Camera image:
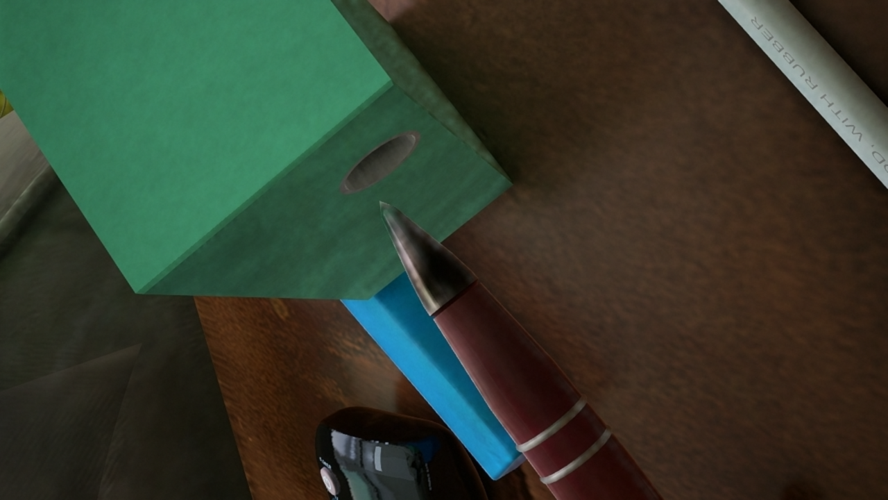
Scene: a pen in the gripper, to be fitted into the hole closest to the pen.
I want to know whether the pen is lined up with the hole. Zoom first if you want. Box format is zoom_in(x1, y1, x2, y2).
zoom_in(200, 110, 520, 430)
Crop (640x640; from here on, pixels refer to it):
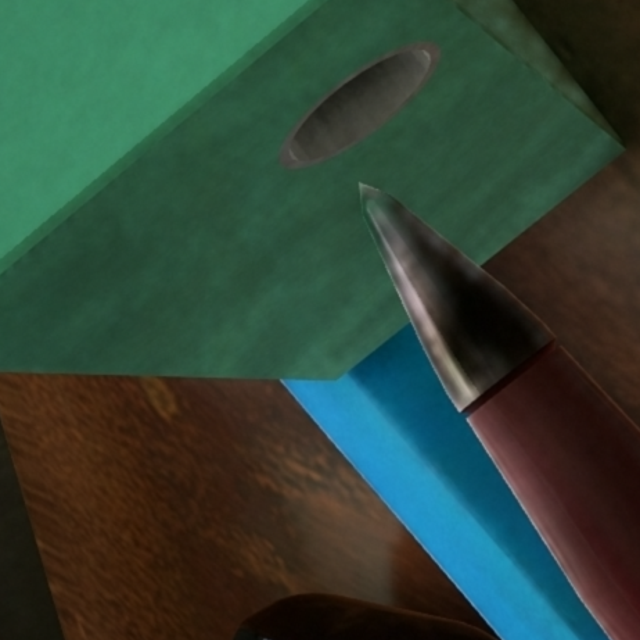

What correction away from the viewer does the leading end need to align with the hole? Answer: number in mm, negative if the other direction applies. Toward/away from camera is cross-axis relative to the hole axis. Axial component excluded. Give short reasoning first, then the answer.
Leading end at [358, 182], hole at [360, 106]
Gap along the axis ≈ 5.7 mm
Pushed straight in, it lands at [310, 117]
Its miss has a component of 21.0 px toward the viewer
Scale that way ≈ 4.47 px/mm
Offset = 21.0 / 4.47 = 4.7 mm
Final answer: 4.7

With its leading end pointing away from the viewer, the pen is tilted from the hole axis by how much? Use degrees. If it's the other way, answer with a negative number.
-7

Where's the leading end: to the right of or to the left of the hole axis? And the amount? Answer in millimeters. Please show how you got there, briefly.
Leading end at [358, 182], hole at [360, 106]
Gap along the axis ≈ 5.7 mm
Pushed straight in, it lands at [310, 117]
Its miss has a component of 46.5 px to the left
Scale that way ≈ 14.46 px/mm
Offset = 46.5 / 14.46 = 3.2 mm
Final answer: 3.2 mm left

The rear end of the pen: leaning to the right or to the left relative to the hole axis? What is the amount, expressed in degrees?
1° right

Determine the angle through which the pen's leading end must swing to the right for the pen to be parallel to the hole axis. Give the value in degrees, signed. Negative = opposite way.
1
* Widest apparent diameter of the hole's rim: 173 px
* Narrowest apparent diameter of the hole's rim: 53 px
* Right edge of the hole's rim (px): [429, 54]
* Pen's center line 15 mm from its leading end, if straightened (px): [489, 359]
